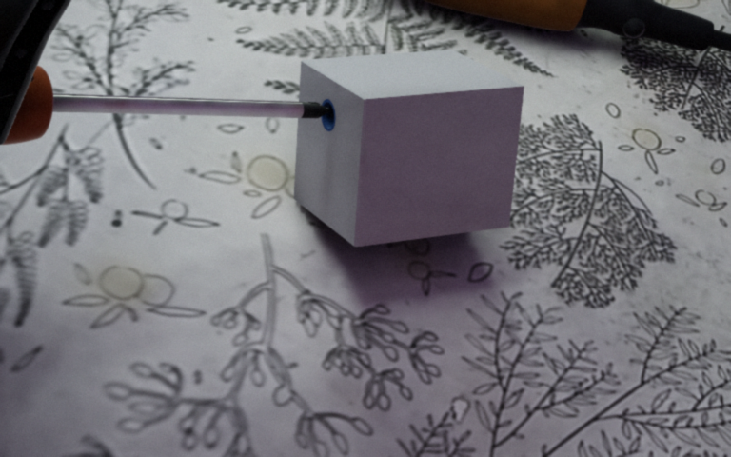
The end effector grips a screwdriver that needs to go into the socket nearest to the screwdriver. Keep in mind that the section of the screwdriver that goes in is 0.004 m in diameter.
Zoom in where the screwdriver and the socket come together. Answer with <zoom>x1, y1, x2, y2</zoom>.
<zoom>230, 30, 360, 160</zoom>
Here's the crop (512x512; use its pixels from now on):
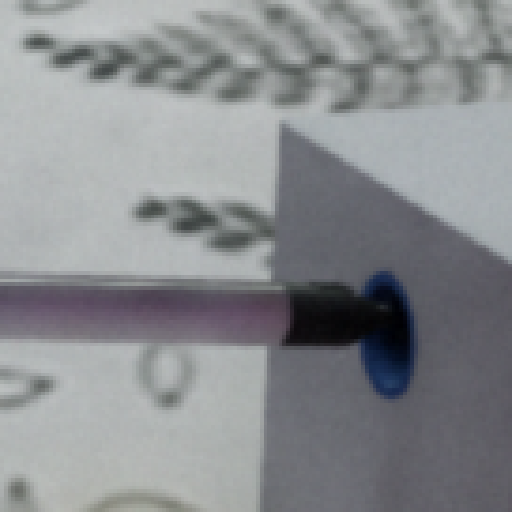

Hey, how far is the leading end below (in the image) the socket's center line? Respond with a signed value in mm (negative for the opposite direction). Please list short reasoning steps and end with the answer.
Leading end at (386, 317), socket at (386, 335)
Gap along the axis ≈ 2.3 mm
Pushed straight in, it lands at (419, 314)
Its miss has a component of 18.5 px up in the image
Scale that way ≈ 16.4 px/mm
Offset = 18.5 / 16.4 = 1.1 mm
Answer: -1.1

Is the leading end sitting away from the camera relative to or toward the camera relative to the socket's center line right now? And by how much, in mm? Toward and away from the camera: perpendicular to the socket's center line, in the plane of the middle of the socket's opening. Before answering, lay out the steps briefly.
Leading end at (386, 317), socket at (386, 335)
Gap along the axis ≈ 2.3 mm
Pushed straight in, it lands at (419, 314)
Its miss has a component of 34.7 px toward the camera
Scale that way ≈ 7.21 px/mm
Offset = 34.7 / 7.21 = 4.8 mm
Answer: Toward, 4.8 mm

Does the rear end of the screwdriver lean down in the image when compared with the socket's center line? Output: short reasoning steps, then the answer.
Leading end at (386, 317)
20 mm back along its center line: (93, 309)
If it were straight, that would be at (83, 343)
The difference has a component of 33.0 px up in the image
At about 16.98 px/mm, that's 33.0 / 16.98 = 1.9 mm
Its rear end leans asin(1.9 / 20) = 5° that way, so its leading end points down in the image
Answer: No

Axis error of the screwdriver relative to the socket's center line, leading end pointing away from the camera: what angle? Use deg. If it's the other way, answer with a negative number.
5

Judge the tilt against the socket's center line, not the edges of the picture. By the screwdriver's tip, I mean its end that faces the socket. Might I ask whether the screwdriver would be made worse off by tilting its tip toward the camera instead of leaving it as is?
No
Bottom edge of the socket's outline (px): (391, 388)
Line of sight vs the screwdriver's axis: 60 deg
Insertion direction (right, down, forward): [0.88, -0.11, 0.45]
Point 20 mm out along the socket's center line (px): (88, 361)
